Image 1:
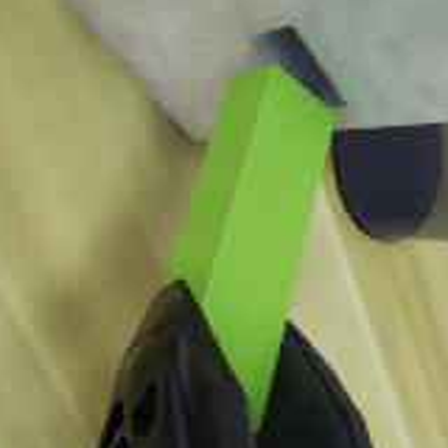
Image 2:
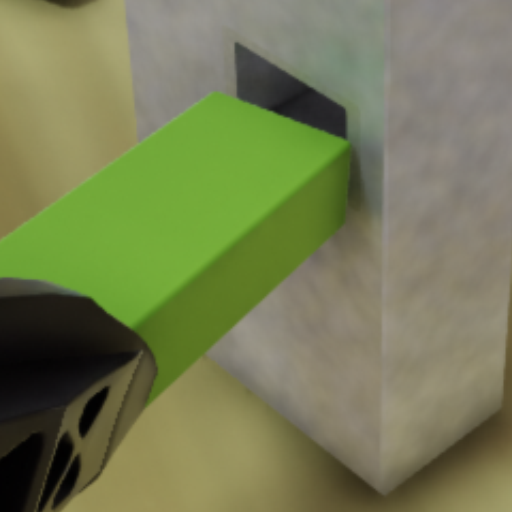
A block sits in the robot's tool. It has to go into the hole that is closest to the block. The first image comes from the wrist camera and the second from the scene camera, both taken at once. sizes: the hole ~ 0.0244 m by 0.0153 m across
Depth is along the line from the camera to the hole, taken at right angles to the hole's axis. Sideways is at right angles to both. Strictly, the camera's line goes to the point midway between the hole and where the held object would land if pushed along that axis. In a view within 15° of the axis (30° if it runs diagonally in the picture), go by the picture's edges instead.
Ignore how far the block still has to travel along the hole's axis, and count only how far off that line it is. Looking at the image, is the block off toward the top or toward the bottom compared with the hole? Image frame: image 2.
It's off toward the bottom of the image.
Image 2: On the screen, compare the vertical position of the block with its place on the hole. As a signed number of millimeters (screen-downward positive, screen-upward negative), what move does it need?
-4 mm
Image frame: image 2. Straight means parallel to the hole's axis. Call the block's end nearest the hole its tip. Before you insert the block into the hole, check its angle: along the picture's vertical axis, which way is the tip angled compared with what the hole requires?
Up
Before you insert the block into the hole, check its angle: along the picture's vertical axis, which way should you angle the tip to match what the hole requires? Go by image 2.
Down
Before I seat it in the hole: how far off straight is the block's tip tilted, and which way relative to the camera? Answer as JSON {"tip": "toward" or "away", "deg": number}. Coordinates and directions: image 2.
{"tip": "away", "deg": 15}
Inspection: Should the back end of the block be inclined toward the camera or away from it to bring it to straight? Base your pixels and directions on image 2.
The back end should be inclined 15° away from the camera.
